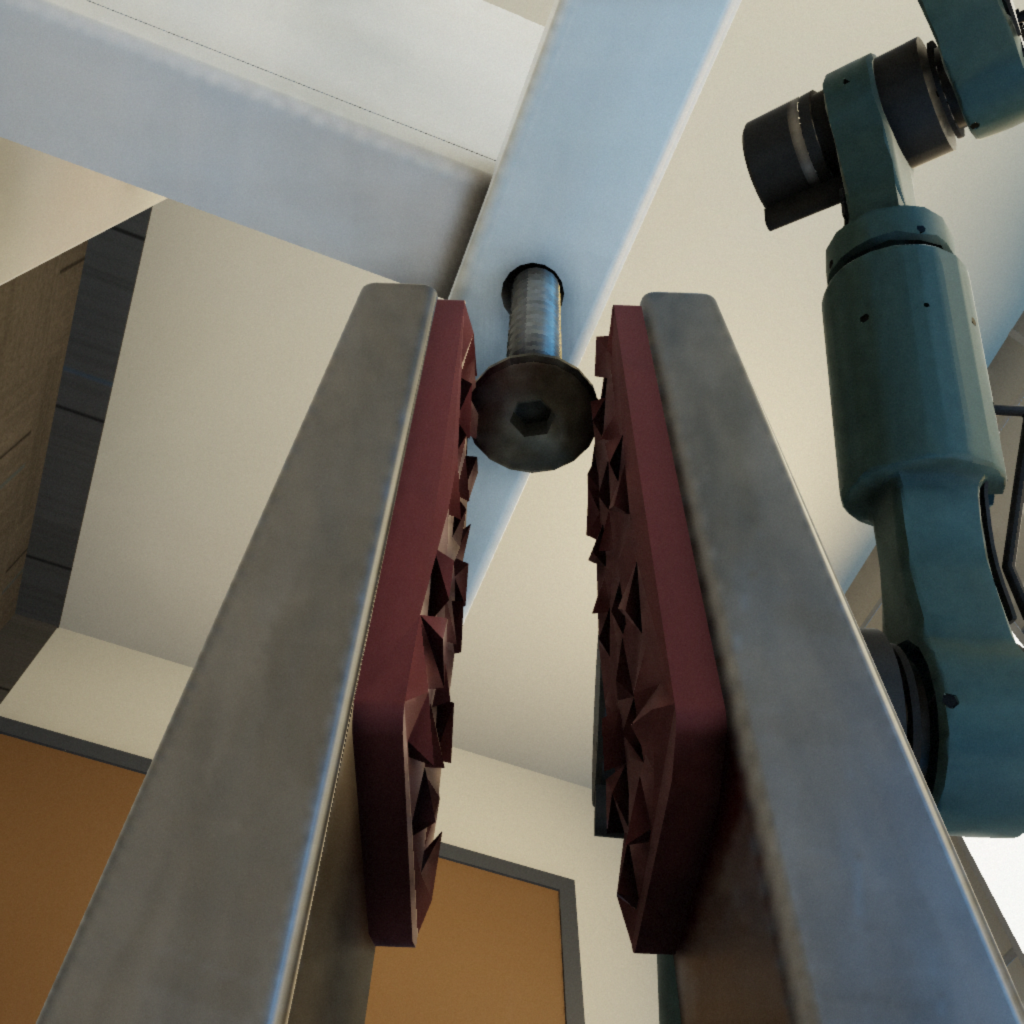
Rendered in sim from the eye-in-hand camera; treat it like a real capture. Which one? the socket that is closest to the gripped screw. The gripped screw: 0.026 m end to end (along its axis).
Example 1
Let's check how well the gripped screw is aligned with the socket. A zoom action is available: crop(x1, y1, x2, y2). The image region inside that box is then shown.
crop(390, 160, 690, 460)
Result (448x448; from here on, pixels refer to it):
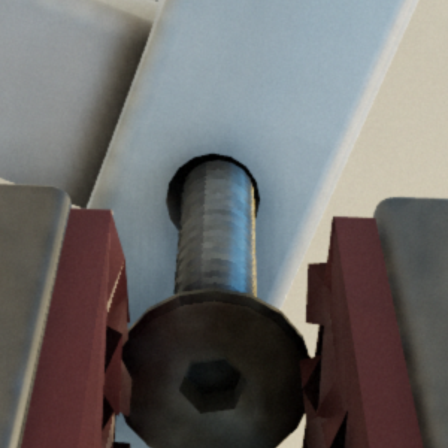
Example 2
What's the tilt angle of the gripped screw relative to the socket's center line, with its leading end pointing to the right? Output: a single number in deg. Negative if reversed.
1
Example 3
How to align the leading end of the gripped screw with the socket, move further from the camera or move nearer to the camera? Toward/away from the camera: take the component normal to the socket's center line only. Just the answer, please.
further
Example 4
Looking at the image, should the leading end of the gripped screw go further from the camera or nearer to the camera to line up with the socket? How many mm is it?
1.5 mm further
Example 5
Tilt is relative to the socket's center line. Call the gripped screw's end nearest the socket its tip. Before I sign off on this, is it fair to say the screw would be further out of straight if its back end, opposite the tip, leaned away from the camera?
Yes
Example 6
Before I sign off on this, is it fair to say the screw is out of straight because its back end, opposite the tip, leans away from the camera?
Yes
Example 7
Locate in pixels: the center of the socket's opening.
(212, 200)
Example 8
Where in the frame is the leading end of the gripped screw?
(217, 191)
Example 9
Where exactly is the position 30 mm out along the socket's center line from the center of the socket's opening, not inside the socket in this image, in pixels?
(215, 370)
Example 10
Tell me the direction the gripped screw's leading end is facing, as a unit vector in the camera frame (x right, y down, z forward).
[0.03, -0.58, 0.82]
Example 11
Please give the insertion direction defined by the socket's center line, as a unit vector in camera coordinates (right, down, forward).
[0.01, -0.48, 0.88]
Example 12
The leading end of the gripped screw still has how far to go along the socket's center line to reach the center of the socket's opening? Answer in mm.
3.2 mm
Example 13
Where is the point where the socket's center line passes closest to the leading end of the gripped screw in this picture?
(213, 214)
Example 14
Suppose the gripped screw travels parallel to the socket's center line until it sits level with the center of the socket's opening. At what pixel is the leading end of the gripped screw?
(217, 178)
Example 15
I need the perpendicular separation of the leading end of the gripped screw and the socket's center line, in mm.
1.5
